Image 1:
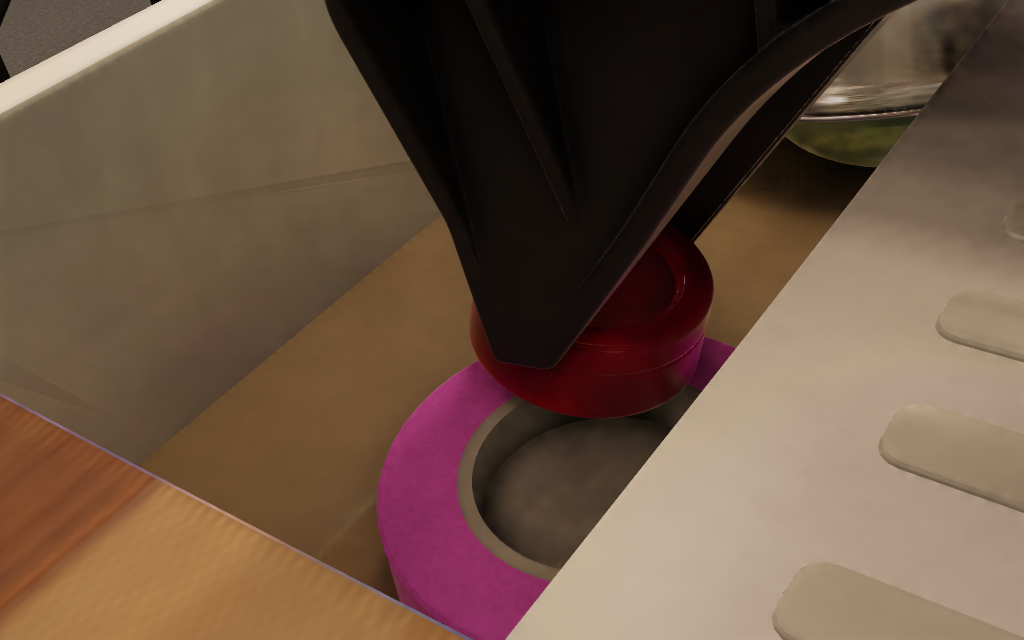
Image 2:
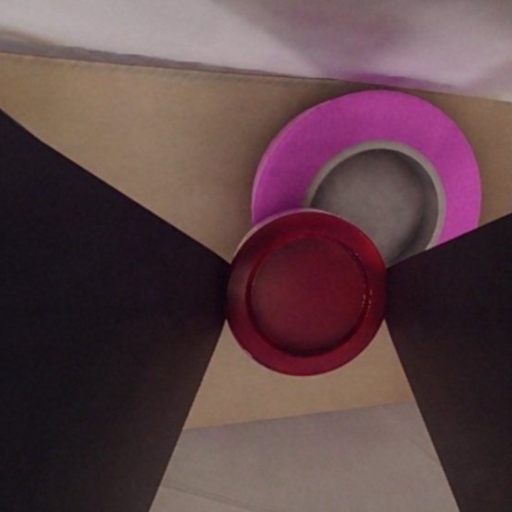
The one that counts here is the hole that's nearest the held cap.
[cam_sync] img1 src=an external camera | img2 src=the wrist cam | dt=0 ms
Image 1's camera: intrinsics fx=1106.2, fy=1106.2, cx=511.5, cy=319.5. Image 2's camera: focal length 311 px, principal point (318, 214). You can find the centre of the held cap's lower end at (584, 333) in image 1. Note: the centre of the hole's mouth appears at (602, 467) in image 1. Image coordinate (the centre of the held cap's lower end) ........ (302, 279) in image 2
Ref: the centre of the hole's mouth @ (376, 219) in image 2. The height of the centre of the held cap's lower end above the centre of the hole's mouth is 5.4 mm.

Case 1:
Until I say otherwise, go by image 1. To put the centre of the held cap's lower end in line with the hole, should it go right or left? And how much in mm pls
0.7 mm right
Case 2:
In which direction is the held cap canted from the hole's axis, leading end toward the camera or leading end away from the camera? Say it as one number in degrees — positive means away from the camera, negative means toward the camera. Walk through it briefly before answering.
Leading end at (584, 333)
10 mm back along its center line: (591, 295)
If it were straight, that would be at (579, 292)
The difference has a component of 2.5 px toward the camera
At about 3.22 px/mm, that's 2.5 / 3.22 = 0.8 mm
Its rear end leans asin(0.8 / 10) = 5° that way, so its leading end points away from the camera
Answer: 5
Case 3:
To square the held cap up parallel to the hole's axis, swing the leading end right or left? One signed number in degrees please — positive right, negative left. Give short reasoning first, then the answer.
Leading end at (584, 333)
10 mm back along its center line: (591, 295)
If it were straight, that would be at (579, 292)
The difference has a component of 11.5 px right
At about 5.35 px/mm, that's 11.5 / 5.35 = 2.1 mm
Its rear end leans asin(2.1 / 10) = 12° that way, so its leading end points left
Answer: 12
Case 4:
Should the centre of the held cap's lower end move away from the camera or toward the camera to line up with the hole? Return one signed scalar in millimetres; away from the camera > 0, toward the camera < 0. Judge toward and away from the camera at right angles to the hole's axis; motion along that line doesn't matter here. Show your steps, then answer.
Image 1: leading end at (584, 333), hole at (602, 467)
Image 2: leading end at (302, 279), hole at (376, 219)
Let g be the gap along the axis, d the offset away from image 1's camera, and s the offset to the right in image 1
s ≈ -0.7 mm
In image 1 it looks 25.7 mm out along the axis: 0.7 g + 0.72 d = 25.7
In image 2 it looks 28.5 mm across the axis (down is positive): 0.92 d - 0.38 s = 28.5
Solving: g = 5.1 mm, d = 30.7 mm
Answer: -30.7
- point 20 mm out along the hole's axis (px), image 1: (593, 381)
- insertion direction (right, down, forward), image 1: [0.13, 0.78, 0.61]
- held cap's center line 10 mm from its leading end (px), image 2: (306, 288)
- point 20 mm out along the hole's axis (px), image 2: (404, 239)
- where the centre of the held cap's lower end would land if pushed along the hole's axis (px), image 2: (300, 272)
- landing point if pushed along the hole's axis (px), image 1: (586, 354)
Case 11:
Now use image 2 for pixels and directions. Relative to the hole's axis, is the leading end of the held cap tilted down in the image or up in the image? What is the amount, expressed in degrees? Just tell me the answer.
13 degrees down
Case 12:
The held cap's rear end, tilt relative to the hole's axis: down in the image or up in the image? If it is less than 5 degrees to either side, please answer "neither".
up
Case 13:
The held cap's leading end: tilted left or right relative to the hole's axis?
right
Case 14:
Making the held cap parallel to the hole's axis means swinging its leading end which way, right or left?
left
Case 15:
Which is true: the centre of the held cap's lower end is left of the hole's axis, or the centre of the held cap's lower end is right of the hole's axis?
left
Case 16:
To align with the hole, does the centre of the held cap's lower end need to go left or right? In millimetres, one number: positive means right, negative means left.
25.7
